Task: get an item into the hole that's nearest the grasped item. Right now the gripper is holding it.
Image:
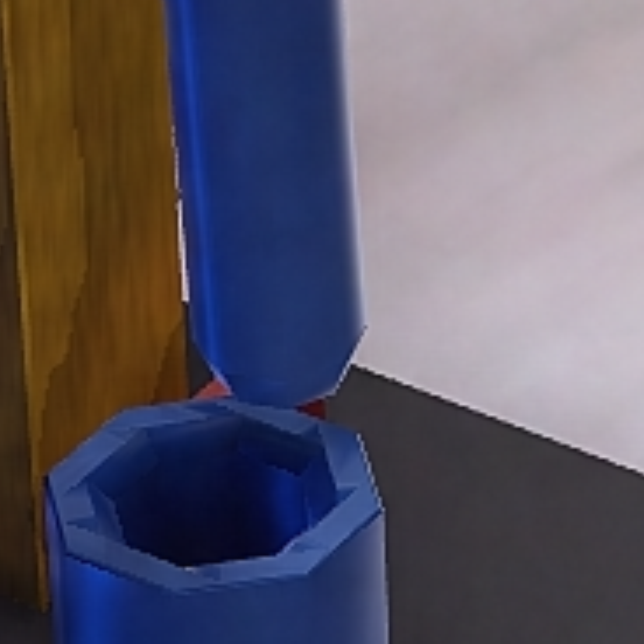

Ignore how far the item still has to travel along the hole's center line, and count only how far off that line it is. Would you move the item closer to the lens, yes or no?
No

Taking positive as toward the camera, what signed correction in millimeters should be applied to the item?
-1.6 mm

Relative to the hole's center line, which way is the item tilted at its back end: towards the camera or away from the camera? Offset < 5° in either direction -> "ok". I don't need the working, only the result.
ok

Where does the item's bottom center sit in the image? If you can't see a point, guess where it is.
[283, 374]

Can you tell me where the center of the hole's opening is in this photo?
[212, 490]

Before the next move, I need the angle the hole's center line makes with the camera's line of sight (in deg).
54

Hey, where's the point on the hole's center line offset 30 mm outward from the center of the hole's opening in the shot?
[188, 46]

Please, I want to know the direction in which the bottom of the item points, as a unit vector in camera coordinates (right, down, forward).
[0.03, 0.81, 0.59]

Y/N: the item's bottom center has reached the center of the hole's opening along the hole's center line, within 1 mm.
no

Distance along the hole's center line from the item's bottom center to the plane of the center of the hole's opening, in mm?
8.9 mm

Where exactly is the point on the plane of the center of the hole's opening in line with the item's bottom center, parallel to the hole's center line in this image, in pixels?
[289, 503]

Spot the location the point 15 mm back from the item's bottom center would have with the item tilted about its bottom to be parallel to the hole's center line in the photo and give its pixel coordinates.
[272, 151]

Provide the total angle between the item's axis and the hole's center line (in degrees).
2
